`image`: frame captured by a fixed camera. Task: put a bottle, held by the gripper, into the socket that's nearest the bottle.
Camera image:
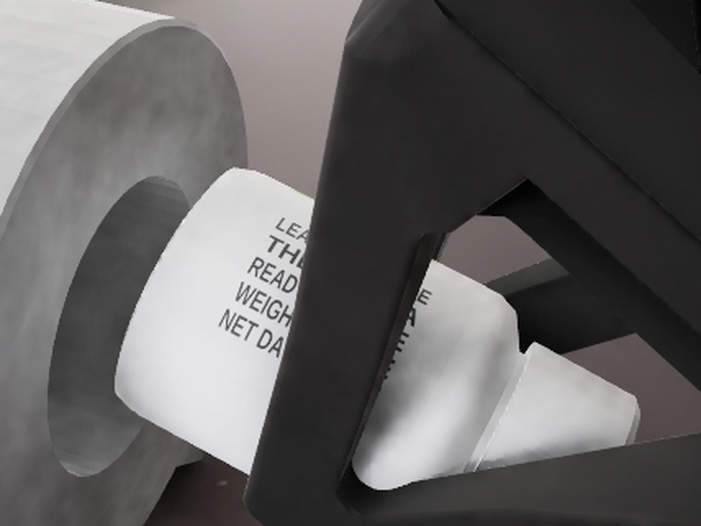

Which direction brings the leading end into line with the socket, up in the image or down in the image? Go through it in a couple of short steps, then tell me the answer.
Leading end at (174, 280), socket at (127, 327)
Gap along the axis ≈ 5.1 mm
Pushed straight in, it lands at (138, 270)
Its miss has a component of 57.7 px up in the image
Scale that way ≈ 7.99 px/mm
Offset = 57.7 / 7.99 = 7.2 mm
=> Down
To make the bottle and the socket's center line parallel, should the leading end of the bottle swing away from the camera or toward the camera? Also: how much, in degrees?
10° away
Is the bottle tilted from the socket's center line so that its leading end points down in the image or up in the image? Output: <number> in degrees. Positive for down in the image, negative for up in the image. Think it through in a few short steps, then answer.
Leading end at (174, 280)
30 mm back along its center line: (391, 394)
If it were straight, that would be at (406, 345)
The difference has a component of 51.2 px down in the image
At about 8.46 px/mm, that's 51.2 / 8.46 = 6.1 mm
Its tail end leans asin(6.1 / 30) = 12° that way, so its leading end points up in the image
=> -12
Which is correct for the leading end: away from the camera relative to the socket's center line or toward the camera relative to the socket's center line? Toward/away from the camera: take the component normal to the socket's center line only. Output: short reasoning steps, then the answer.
Leading end at (174, 280), socket at (127, 327)
Gap along the axis ≈ 5.1 mm
Pushed straight in, it lands at (138, 270)
Its miss has a component of 5.6 px toward the camera
Scale that way ≈ 3.11 px/mm
Offset = 5.6 / 3.11 = 1.8 mm
=> Toward
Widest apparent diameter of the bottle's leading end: 260 px
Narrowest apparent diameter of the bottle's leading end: 52 px
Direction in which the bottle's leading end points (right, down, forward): [-0.88, -0.46, 0.15]
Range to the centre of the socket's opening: 16.7 cm
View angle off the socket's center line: 67°
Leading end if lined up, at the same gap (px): (163, 337)
